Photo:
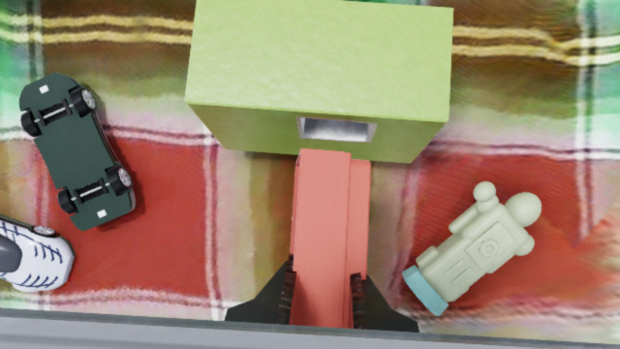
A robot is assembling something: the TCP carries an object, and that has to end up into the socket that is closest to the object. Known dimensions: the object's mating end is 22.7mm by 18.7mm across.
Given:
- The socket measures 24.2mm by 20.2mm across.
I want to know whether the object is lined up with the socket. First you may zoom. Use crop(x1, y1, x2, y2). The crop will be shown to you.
crop(190, 39, 500, 349)
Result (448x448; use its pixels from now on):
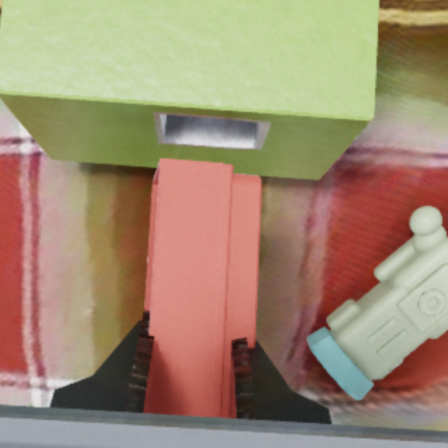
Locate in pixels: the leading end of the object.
(204, 174)
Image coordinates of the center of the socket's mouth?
(210, 133)
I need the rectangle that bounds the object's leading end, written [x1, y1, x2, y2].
[153, 158, 260, 185]
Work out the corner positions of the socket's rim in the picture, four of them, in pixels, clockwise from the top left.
(159, 114), (265, 121), (255, 149), (163, 142)
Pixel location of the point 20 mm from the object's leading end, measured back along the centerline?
(198, 278)
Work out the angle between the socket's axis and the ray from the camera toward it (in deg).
76
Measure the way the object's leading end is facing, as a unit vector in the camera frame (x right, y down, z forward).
[0.06, -0.98, 0.17]
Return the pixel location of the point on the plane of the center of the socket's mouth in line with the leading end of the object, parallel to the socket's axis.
(208, 120)
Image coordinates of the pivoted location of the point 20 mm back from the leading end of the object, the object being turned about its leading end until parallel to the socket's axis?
(196, 278)
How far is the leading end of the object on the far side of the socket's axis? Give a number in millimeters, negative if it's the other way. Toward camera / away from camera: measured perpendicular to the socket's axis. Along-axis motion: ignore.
-10.0
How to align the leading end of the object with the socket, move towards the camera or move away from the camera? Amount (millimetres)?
10.0 mm away
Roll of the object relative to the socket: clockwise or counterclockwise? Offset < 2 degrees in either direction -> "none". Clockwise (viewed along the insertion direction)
Clockwise
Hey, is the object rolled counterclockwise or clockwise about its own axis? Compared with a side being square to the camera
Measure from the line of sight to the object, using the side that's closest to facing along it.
Clockwise
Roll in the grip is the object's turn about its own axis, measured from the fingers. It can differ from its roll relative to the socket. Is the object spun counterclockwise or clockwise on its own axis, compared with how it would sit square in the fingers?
Clockwise
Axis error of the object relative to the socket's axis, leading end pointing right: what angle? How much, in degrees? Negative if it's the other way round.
-1
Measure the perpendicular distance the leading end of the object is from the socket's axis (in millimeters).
10.0
